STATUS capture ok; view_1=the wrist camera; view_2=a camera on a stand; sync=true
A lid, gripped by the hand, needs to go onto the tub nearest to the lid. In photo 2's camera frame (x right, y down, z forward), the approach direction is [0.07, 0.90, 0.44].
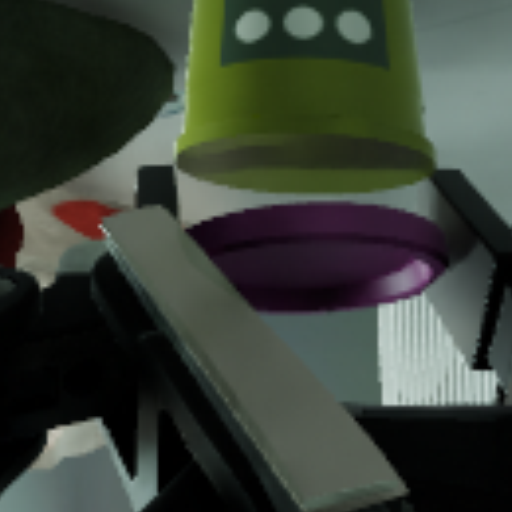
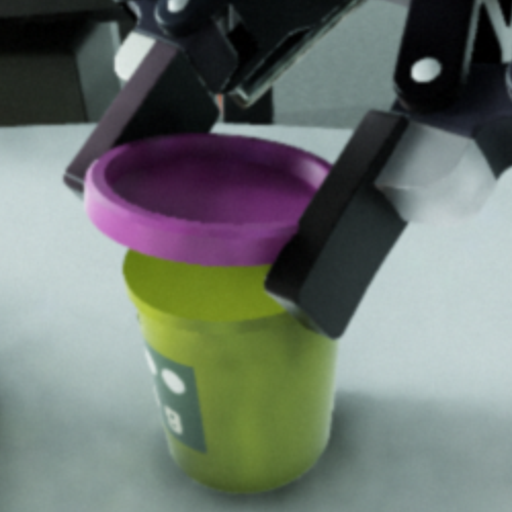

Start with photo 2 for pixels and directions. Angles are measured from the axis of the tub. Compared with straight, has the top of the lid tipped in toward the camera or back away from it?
It has tipped 4 degrees back away from the camera.

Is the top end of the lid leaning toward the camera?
No

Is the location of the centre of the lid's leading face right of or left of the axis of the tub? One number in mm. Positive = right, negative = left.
-2.8

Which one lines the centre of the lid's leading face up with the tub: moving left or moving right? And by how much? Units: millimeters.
Right, 2.8 mm

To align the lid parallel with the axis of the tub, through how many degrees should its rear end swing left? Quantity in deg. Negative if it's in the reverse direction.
9

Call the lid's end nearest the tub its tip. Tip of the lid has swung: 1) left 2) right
1

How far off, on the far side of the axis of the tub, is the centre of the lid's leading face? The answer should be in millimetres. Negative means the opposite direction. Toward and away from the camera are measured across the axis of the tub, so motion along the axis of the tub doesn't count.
-5.2

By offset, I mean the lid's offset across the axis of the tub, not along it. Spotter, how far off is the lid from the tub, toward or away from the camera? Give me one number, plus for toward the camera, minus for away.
+5.2 mm
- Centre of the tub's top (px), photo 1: (302, 168)
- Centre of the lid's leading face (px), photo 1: (304, 249)
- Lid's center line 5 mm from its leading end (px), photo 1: (306, 275)
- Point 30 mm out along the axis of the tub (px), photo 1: (297, 336)
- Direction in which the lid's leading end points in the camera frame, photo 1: [0.00, -0.93, 0.37]
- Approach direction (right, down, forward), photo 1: [0.06, -0.98, 0.20]
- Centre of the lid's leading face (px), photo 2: (218, 206)
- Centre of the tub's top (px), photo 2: (237, 252)
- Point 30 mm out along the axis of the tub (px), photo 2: (223, 116)
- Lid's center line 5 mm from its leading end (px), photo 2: (219, 181)
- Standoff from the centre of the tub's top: 13.9 mm
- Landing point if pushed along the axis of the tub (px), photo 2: (225, 267)
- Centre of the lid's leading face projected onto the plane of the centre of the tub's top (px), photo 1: (306, 175)
